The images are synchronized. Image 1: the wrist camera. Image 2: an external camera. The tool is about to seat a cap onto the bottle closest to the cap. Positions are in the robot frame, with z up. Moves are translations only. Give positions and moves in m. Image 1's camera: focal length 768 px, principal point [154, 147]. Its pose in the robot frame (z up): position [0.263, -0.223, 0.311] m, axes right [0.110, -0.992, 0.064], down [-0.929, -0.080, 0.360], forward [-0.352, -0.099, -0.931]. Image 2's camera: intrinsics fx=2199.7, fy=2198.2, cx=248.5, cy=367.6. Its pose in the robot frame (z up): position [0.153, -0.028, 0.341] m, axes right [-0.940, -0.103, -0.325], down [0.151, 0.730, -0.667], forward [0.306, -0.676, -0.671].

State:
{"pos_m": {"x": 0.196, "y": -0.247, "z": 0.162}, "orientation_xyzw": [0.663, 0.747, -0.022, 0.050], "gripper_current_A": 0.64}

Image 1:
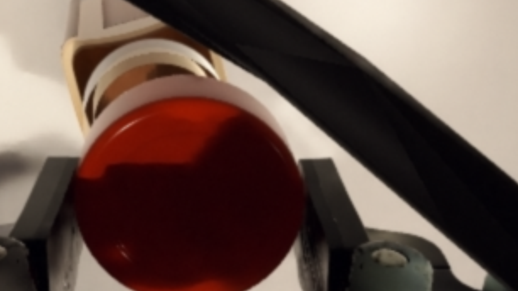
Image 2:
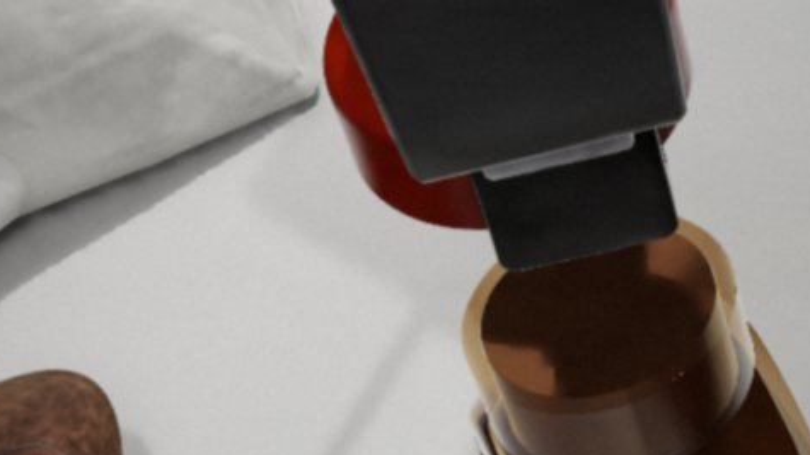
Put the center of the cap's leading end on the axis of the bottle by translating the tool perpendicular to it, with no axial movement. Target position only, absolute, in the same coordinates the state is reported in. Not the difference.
{"x": 0.194, "y": -0.244, "z": 0.162}
